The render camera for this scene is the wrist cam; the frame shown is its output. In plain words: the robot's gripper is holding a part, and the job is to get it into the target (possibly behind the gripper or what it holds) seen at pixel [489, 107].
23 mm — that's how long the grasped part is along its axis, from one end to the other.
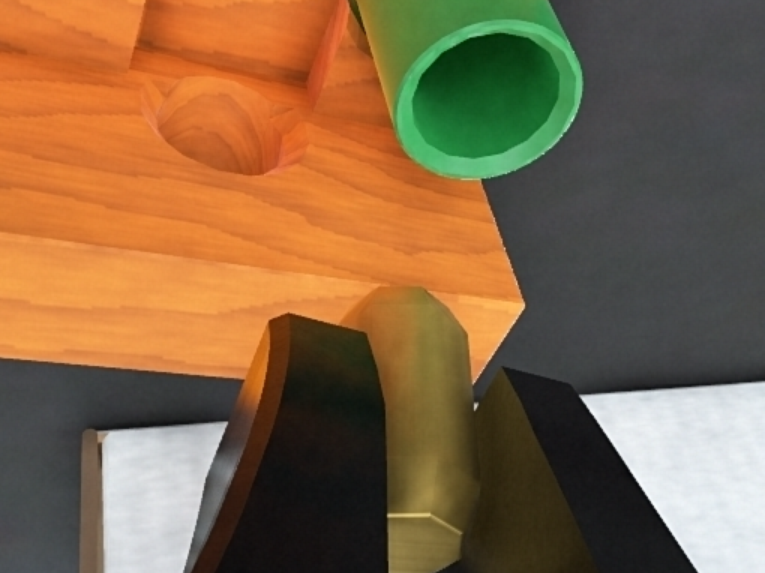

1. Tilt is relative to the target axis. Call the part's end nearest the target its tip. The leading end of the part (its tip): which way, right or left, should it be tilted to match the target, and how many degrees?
Left, 8°

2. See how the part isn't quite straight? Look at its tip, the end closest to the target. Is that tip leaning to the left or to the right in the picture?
Right

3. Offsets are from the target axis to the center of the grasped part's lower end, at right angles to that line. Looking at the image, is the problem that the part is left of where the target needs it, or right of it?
It's left of it.

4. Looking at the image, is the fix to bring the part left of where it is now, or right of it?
The fix is to bring it right.

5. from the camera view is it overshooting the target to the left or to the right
to the left

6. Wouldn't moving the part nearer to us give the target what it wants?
Yes

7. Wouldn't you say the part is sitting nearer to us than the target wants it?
No

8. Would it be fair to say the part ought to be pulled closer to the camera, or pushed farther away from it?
pulled

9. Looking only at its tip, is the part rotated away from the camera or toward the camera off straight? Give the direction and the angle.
Away from the camera, 7°
